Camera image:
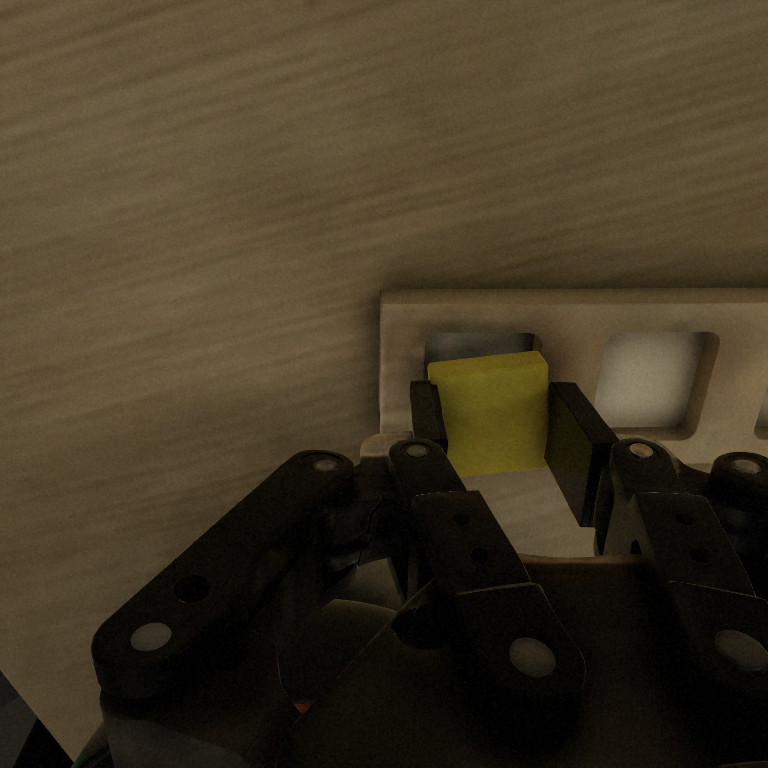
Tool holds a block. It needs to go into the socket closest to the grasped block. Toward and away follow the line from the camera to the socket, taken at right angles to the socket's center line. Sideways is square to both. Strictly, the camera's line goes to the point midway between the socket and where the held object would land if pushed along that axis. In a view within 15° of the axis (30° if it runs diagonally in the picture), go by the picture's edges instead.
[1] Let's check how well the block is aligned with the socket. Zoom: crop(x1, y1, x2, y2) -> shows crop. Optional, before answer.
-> crop(410, 240, 650, 480)
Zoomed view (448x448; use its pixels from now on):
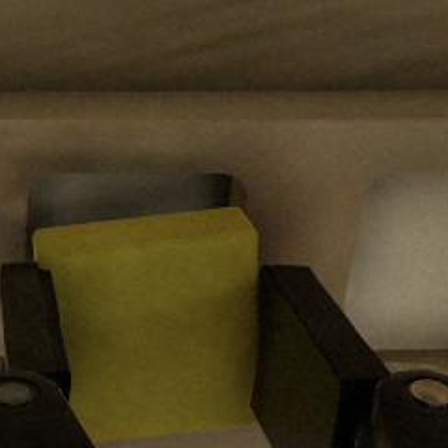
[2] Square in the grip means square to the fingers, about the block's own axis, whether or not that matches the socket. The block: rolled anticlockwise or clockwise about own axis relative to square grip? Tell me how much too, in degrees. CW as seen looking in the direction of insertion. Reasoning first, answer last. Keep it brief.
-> Across its leading end, its midline runs from [40, 323] to [242, 300]
Square in the fingers, that would run from [40, 311] to [242, 311]
So it's rolled about 7° anticlockwise
Answer: anticlockwise, 7 degrees
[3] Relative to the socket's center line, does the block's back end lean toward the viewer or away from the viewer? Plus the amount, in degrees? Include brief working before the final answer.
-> Leading end at [141, 311]
10 mm back along its center line: [152, 341]
If it were straight, that would be at [153, 345]
The difference has a component of 4.1 px toward the viewer
At about 5.96 px/mm, that's 4.1 / 5.96 = 0.7 mm
Its back end leans asin(0.7 / 10) = 4° that way, so its leading end points away from the viewer
Answer: toward, 4 degrees
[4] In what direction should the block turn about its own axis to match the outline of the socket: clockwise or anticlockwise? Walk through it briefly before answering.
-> Across its leading end, its midline runs from [40, 323] to [242, 300]
Matched to the socket, that would run from [40, 311] to [242, 312]
So it's rolled about 7° anticlockwise
Answer: clockwise
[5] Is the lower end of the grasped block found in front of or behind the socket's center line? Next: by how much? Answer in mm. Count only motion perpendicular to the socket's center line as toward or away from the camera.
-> behind, 0.3 mm
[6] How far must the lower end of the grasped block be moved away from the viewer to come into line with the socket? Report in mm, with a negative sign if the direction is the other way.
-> -0.3
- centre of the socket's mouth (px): [130, 281]
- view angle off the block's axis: 27 degrees
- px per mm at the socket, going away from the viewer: 5.6
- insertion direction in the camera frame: [-0.03, -0.45, 0.89]
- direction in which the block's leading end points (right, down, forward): [-0.02, -0.39, 0.92]
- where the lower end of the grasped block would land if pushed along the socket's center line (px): [130, 282]
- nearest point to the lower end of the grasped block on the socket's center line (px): [140, 309]
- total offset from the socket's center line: 0.3 mm
